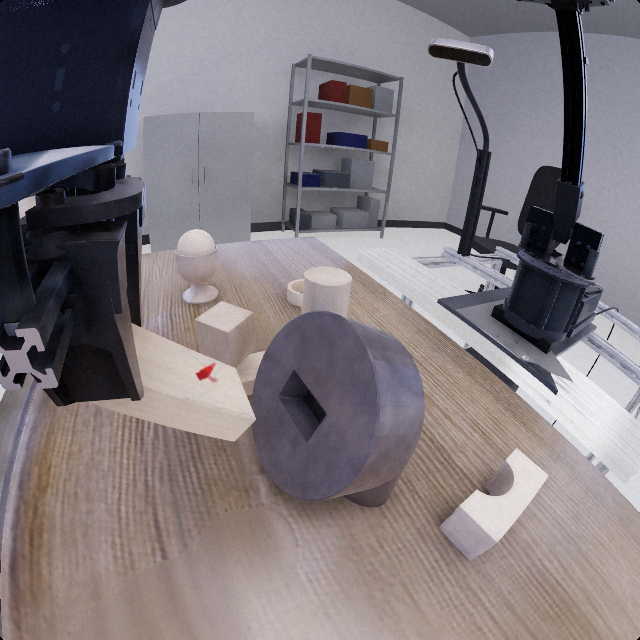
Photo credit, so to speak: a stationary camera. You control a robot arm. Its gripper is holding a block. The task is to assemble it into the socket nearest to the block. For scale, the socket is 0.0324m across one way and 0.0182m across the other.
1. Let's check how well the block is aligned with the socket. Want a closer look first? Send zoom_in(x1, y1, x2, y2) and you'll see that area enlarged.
zoom_in(80, 300, 360, 580)
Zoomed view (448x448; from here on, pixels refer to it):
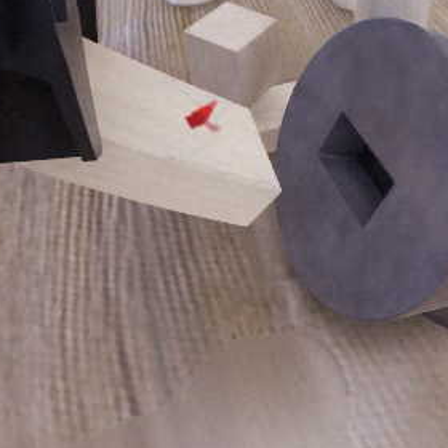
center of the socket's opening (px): (352, 167)
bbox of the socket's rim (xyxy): [316, 110, 395, 228]
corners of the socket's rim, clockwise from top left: (342, 110), (395, 182), (363, 228), (316, 154)
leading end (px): (248, 165)
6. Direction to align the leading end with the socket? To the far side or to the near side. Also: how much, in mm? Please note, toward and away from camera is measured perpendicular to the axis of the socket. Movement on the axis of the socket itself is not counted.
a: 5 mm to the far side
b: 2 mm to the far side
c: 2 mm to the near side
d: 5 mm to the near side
c
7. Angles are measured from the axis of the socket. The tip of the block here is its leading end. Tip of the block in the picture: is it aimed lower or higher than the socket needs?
lower
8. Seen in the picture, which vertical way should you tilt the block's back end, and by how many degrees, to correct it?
Down, 8°
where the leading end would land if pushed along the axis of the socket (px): (346, 173)
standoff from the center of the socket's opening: 33 mm
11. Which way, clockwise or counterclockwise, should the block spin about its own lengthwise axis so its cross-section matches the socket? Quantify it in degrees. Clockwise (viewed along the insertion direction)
counterclockwise, 5 degrees
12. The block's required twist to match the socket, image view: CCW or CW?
CCW
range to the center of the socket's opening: 14.7 cm
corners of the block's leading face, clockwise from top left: (250, 107), (283, 191), (247, 228), (220, 143)
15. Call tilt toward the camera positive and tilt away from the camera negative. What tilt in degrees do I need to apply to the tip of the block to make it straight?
+9°
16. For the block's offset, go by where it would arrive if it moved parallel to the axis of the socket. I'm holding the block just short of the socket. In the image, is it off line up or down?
down
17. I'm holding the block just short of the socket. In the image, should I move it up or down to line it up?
up
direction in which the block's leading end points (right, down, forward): [0.60, 0.39, 0.69]
